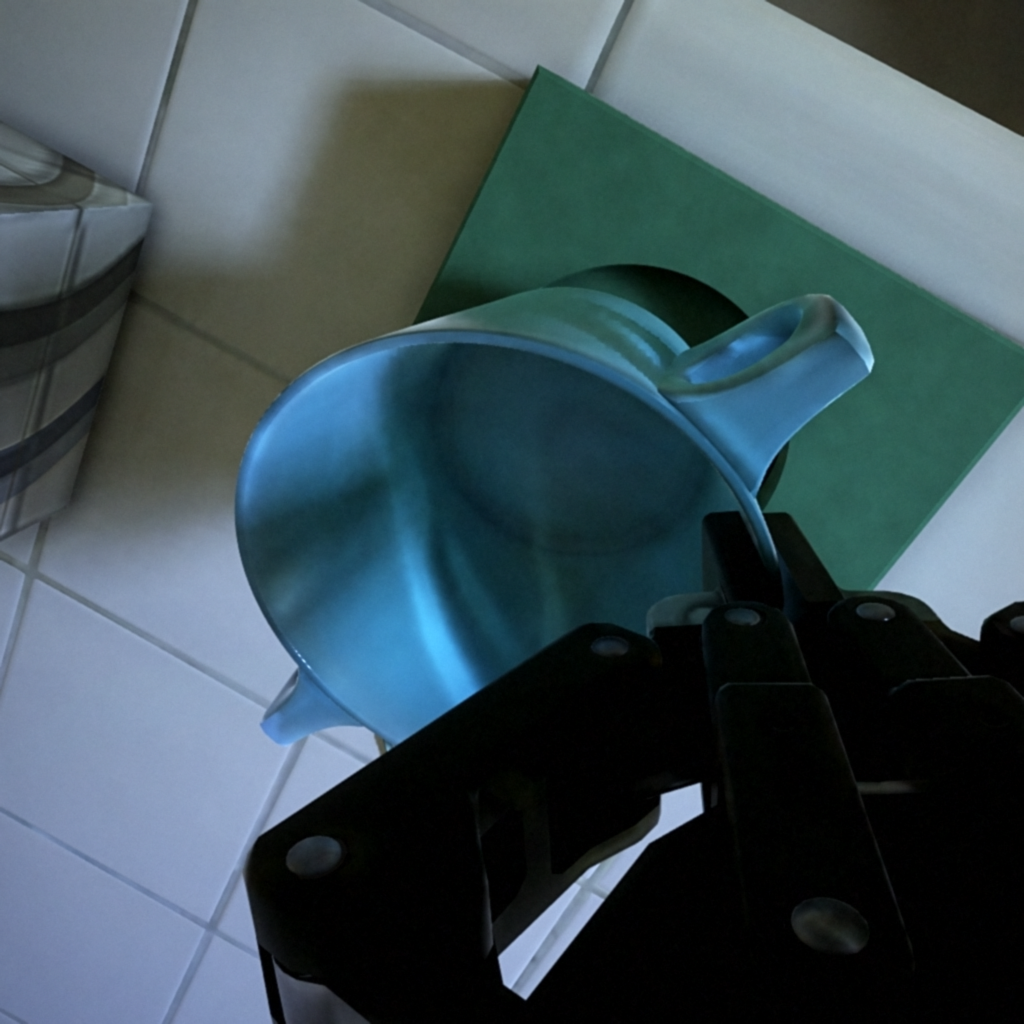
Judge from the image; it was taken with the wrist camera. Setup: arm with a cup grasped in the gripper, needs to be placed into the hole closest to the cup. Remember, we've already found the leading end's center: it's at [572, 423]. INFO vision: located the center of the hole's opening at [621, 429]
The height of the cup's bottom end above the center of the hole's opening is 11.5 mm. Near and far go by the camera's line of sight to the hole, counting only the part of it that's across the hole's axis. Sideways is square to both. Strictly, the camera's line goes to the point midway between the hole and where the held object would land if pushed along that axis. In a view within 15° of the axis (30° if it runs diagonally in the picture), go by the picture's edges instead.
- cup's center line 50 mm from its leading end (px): [513, 547]
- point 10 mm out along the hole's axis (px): [616, 441]
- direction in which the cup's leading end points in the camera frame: [0.27, -0.54, 0.80]
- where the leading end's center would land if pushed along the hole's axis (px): [580, 411]
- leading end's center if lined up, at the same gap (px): [615, 442]
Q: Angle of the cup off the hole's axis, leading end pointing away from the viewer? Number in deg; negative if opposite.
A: -13
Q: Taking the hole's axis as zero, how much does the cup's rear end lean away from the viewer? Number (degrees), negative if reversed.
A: +13
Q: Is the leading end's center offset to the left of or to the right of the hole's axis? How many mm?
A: left, 11 mm
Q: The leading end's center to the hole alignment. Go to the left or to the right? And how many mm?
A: right, 11 mm
